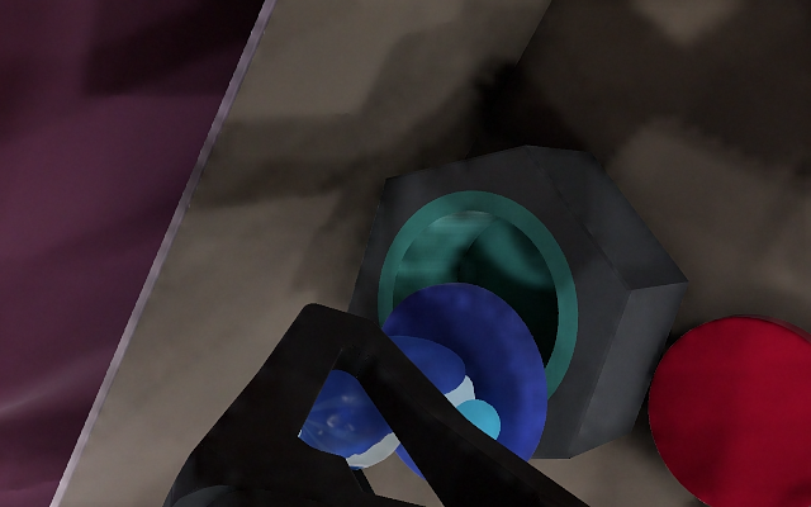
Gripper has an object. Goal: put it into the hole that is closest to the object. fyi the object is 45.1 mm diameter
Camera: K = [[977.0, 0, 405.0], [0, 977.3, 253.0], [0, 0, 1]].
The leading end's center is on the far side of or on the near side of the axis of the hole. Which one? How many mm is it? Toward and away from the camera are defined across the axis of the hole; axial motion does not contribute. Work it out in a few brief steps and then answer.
Leading end at x=463, y=384, hole at x=470, y=310
Gap along the axis ≈ 13.8 mm
Pushed straight in, it lands at x=496, y=376
Its miss has a component of 12.5 px to the near side
Scale that way ≈ 3.58 px/mm
Offset = 12.5 / 3.58 = 3.5 mm
Answer: near side, 3.5 mm
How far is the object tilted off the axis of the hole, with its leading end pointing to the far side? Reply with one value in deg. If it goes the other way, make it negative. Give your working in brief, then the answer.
If it were straight, the object would be seen about 35° from end-on
It's seen about 40° from end-on
Its tail end leans 40 - 35 = 5° to the far side, so its leading end points to the near side
Answer: -5
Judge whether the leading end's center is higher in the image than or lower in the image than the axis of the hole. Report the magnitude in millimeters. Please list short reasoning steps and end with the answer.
Leading end at x=463, y=384, hole at x=470, y=310
Gap along the axis ≈ 13.8 mm
Pushed straight in, it lands at x=496, y=376
Its miss has a component of 69.8 px toward the bottom of the picture
Scale that way ≈ 4.3 px/mm
Offset = 69.8 / 4.3 = 16.2 mm
Answer: lower, 16.2 mm
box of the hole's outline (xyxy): [392, 211, 558, 408]
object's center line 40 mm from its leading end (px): x=330, y=415
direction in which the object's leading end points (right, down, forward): [0.67, -0.05, 0.74]
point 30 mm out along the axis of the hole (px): x=392, y=321
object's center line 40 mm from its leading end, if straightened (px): x=344, y=413
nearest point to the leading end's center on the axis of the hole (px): x=436, y=314
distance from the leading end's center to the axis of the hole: 16.6 mm
